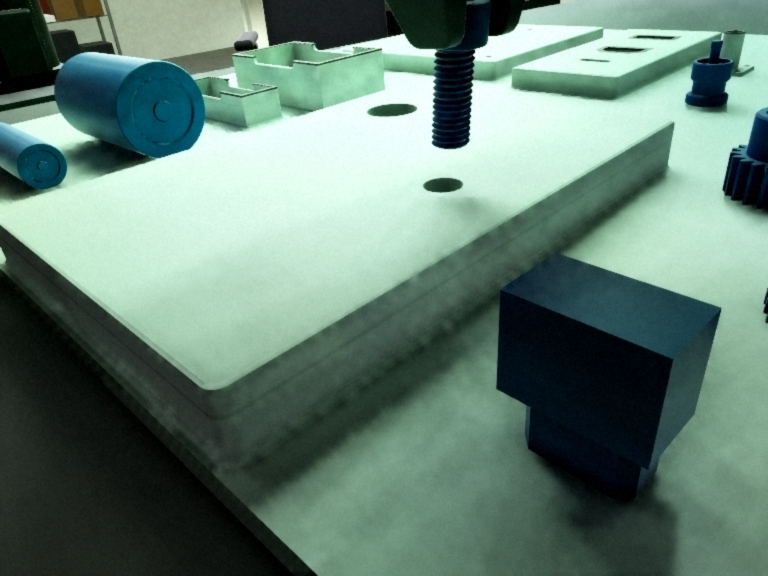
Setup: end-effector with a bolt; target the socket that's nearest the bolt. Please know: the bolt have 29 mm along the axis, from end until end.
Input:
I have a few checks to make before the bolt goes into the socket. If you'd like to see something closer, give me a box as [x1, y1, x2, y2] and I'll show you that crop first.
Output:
[340, 50, 590, 300]
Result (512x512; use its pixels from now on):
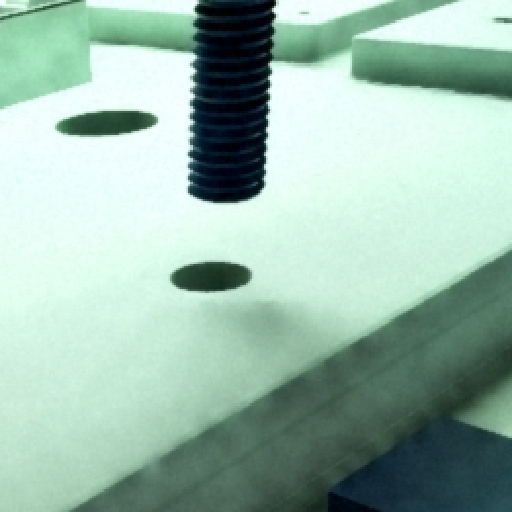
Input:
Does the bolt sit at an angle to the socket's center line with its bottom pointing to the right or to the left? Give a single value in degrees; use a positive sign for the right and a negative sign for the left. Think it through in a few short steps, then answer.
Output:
Bottom at (226, 190)
10 mm back along its center line: (230, 96)
If it were straight, that would be at (224, 94)
The difference has a component of 6.1 px to the right
At about 9.88 px/mm, that's 6.1 / 9.88 = 0.6 mm
Its back end leans asin(0.6 / 10) = 3° that way, so its bottom points to the left
So: -3
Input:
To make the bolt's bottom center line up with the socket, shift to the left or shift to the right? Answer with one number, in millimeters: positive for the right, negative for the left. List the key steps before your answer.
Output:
Bottom at (226, 190), socket at (210, 275)
Gap along the axis ≈ 10.0 mm
Pushed straight in, it lands at (228, 280)
Its miss has a component of 17.0 px to the right
Scale that way ≈ 9.04 px/mm
Offset = 17.0 / 9.04 = 1.9 mm
So: -1.9
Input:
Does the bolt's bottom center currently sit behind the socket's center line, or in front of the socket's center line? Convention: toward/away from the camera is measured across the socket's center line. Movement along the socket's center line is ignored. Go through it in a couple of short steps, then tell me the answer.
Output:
Bottom at (226, 190), socket at (210, 275)
Gap along the axis ≈ 10.0 mm
Pushed straight in, it lands at (228, 280)
Its miss has a component of 5.0 px toward the viewer
Scale that way ≈ 3.28 px/mm
Offset = 5.0 / 3.28 = 1.5 mm
So: in front
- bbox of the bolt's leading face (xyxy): [187, 177, 264, 204]
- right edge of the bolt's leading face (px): (265, 191)
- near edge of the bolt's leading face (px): (226, 205)
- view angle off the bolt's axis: 70°
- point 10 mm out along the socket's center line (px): (208, 187)
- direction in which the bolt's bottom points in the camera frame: [0.02, 0.83, 0.56]
